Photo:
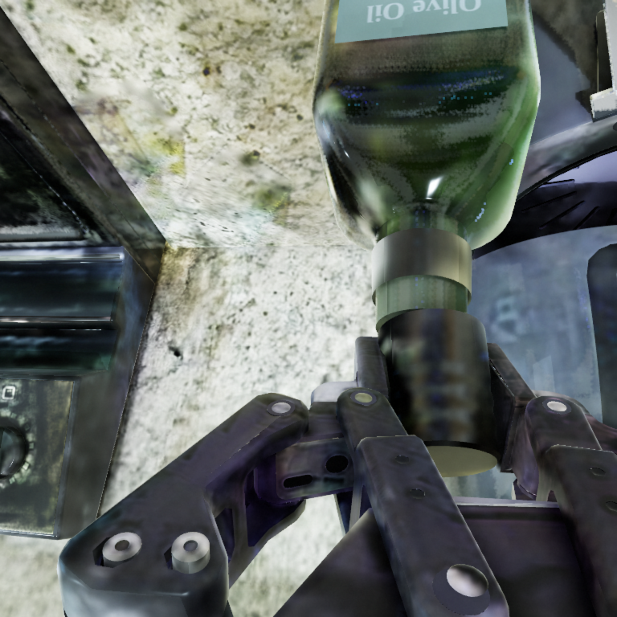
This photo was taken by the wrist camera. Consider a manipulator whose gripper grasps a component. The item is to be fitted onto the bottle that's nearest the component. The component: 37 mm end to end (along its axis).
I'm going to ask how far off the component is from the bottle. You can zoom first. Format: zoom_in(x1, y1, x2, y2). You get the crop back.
zoom_in(340, 270, 580, 510)
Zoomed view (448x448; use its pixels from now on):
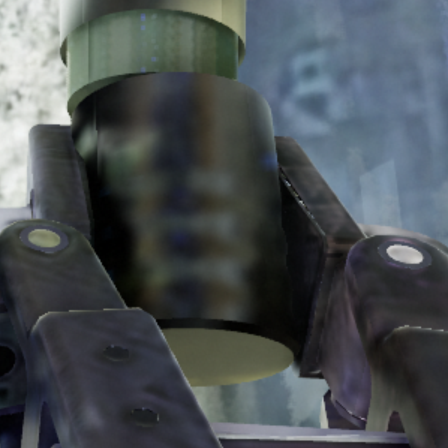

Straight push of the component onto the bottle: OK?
No. Swing the component's tail end 2.9 deg to the left and 4.1 deg away from the viewer, pivoting on its leading end. Move the component 2.8 mm to the left and 4.2 mm away from the viewer. Then push it straight on.

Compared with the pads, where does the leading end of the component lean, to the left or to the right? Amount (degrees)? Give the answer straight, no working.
0.1 deg right
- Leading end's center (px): [169, 122]
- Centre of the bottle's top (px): [150, 110]
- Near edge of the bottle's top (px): [150, 72]
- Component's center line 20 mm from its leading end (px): [176, 242]
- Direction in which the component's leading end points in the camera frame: [0.06, -0.85, 0.52]
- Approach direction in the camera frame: [0.09, -0.89, 0.44]
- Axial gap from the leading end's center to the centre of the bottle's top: 4.0 mm
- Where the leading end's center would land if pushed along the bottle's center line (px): [168, 99]
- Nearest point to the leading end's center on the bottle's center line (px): [150, 133]
